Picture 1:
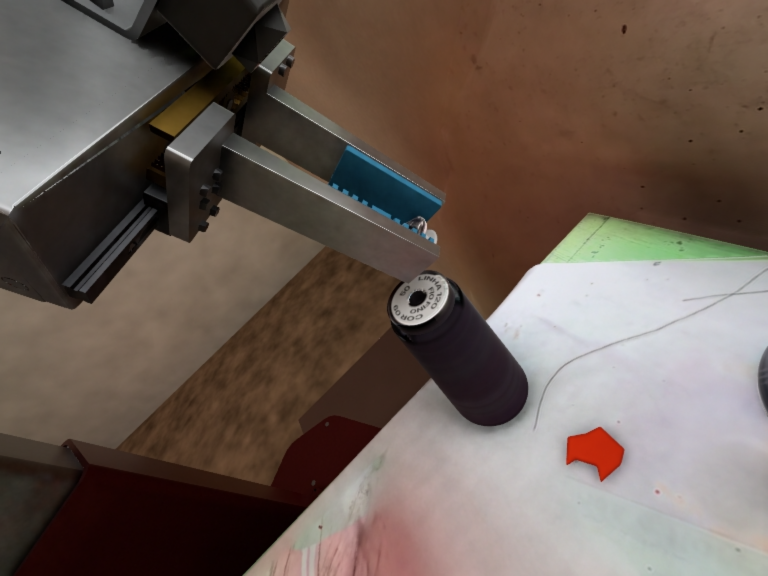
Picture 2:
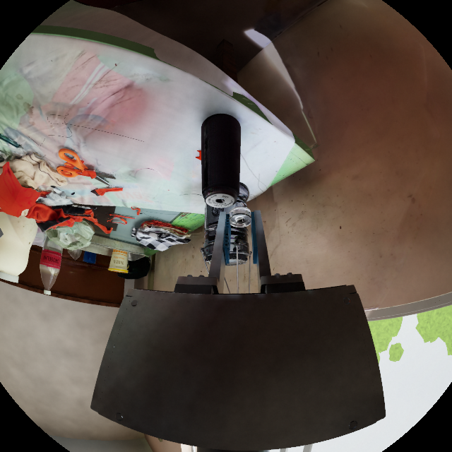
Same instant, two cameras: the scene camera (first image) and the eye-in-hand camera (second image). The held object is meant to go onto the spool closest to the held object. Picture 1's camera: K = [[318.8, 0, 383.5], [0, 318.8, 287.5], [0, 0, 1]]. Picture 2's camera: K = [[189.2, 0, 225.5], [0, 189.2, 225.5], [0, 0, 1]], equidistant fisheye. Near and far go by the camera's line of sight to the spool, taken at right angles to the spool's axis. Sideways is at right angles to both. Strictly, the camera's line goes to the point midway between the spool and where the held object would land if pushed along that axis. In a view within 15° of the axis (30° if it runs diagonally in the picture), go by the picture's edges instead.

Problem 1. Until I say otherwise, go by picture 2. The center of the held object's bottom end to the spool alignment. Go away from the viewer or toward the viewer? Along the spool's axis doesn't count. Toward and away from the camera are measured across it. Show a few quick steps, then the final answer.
Picture 2: leading end at [240, 212], spool at [220, 200]
Picture 1: leading end at [418, 249], spool at [416, 297]
Let g be the gap along the axis, d the offset away from picture 2's camera, and s the offset to the right in picture 2
s ≈ 18.6 mm
In picture 2 it looks 11.5 mm out along the axis: 0.88 g + 0.48 d - 0.03 s = 11.5
In picture 1 it looks 16.6 mm out along the axis: 0.71 g - 0.47 d + 0.52 s = 16.6
Solving: g = 11.9 mm, d = 3.3 mm
So: toward
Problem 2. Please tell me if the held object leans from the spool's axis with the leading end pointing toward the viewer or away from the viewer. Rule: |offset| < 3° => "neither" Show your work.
If it were straight, the held object would be seen about 65° from end-on
It's seen about 53° from end-on
Its back end leans 65 - 53 = 12° toward the viewer, so its leading end points away from the viewer
So: away
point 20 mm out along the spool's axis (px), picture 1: [395, 270]
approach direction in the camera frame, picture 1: [0.52, 0.57, 0.63]
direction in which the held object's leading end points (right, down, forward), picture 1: [0.68, 0.53, 0.51]
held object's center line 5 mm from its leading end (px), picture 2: [240, 217]
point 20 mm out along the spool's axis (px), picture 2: [220, 219]
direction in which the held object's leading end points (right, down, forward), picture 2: [0.02, -0.84, 0.54]
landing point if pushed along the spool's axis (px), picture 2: [239, 202]
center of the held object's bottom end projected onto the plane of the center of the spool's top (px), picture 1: [429, 265]
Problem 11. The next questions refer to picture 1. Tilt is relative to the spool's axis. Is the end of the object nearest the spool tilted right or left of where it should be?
right
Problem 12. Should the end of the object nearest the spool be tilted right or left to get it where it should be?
left
